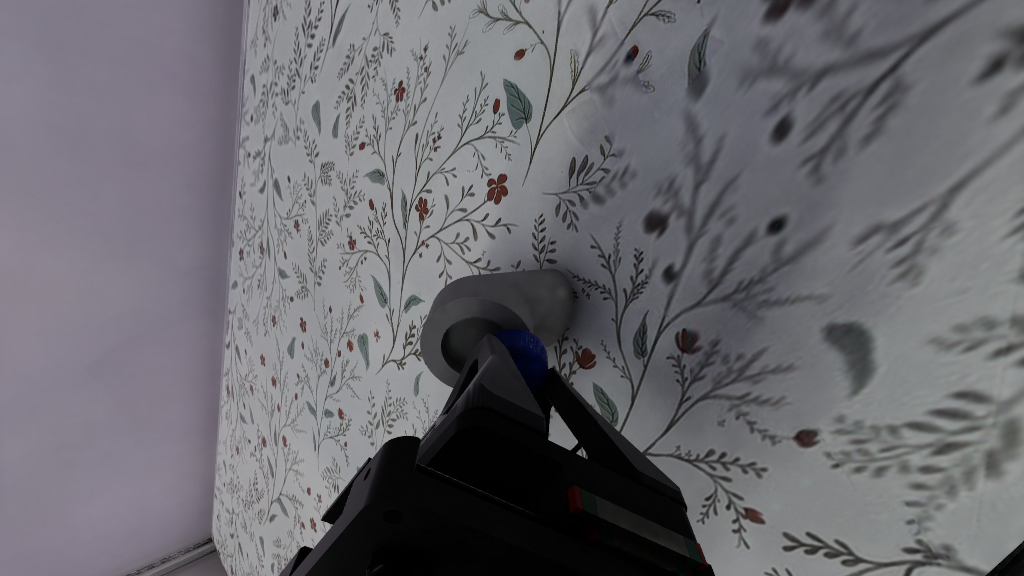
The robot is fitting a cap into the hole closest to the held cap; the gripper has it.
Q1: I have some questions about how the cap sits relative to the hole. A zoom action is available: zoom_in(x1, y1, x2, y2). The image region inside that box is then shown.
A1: zoom_in(380, 220, 610, 450)
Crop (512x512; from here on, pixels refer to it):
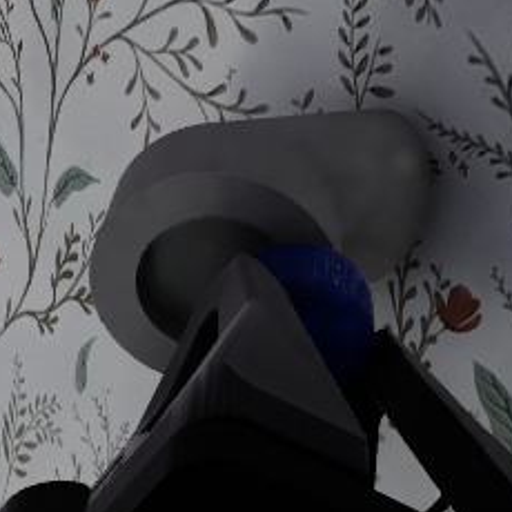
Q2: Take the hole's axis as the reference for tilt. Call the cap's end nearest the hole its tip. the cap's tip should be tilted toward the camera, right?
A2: no
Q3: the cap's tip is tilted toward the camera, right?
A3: yes
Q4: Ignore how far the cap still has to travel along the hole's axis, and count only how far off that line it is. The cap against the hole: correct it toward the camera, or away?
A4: toward the camera
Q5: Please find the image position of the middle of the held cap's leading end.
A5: (296, 304)
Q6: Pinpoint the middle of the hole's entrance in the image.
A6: (216, 286)
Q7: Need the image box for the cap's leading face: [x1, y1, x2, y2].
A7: [220, 241, 372, 362]
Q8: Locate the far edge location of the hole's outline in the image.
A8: (211, 351)
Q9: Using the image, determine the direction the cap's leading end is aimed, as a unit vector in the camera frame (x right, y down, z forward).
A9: [0.00, -0.48, 0.87]
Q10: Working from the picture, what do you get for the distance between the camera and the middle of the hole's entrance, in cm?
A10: 19.1 cm
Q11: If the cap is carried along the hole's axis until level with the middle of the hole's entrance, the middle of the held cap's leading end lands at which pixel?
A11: (297, 299)
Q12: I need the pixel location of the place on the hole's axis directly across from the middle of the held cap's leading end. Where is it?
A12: (215, 291)
